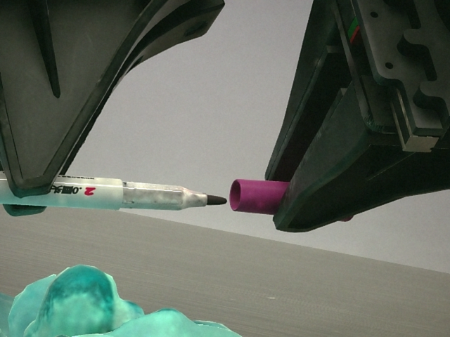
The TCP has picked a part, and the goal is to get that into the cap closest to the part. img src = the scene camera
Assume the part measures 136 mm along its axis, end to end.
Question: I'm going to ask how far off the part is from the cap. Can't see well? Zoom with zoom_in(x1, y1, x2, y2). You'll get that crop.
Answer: zoom_in(150, 120, 280, 250)
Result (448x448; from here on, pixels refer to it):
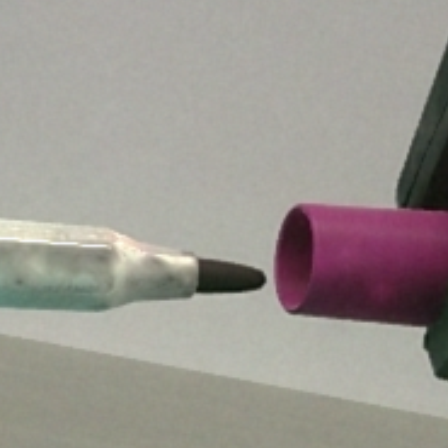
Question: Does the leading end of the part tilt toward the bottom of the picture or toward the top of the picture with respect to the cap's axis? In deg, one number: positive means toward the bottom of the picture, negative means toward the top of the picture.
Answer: -1
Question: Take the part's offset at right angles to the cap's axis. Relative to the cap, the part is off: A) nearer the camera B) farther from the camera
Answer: A
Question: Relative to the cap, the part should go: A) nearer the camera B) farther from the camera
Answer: B
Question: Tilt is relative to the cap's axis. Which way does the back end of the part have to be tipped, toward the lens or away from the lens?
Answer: Toward the lens
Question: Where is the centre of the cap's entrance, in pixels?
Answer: (294, 258)
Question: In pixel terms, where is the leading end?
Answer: (265, 280)
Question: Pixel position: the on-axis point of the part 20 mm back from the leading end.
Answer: (64, 267)
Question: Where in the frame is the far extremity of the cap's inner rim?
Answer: (276, 257)
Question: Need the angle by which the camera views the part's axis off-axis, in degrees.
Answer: 72 deg
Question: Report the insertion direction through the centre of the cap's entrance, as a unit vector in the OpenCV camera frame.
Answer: [0.93, 0.08, 0.36]
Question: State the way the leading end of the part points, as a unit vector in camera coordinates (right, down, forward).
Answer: [0.95, 0.06, 0.31]
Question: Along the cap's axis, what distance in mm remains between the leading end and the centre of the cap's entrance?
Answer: 3 mm
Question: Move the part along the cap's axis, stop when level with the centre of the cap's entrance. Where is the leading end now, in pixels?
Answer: (299, 282)
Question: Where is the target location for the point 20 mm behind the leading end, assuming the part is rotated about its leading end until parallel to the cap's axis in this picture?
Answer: (68, 264)
